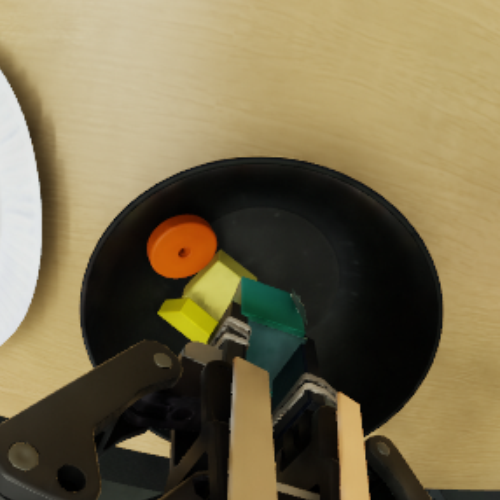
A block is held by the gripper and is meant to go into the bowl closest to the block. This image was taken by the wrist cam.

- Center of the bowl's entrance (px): (261, 346)
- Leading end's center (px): (256, 316)
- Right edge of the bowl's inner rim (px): (434, 346)
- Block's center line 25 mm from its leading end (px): (257, 351)
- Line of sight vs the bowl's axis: 37 degrees
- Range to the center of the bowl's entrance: 20.4 cm
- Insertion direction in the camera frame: [-0.04, -0.51, 0.86]
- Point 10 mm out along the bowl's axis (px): (261, 360)
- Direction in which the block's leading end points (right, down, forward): [-0.08, -0.50, 0.86]
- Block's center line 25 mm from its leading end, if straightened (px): (255, 352)

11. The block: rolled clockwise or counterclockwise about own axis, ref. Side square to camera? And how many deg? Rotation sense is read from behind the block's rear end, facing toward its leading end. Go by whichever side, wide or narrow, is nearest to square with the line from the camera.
Clockwise, 25 degrees

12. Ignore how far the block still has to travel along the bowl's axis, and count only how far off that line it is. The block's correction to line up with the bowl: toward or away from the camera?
Away

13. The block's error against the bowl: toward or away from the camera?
Toward

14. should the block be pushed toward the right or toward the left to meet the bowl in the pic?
toward the right

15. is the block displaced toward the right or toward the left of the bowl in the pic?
toward the left

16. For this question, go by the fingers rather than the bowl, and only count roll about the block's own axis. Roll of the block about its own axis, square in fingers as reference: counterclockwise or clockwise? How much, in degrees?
Counterclockwise, 7 degrees

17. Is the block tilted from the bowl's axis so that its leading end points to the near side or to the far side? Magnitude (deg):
Far side, 1 degree

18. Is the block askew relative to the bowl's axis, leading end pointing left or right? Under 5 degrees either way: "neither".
neither
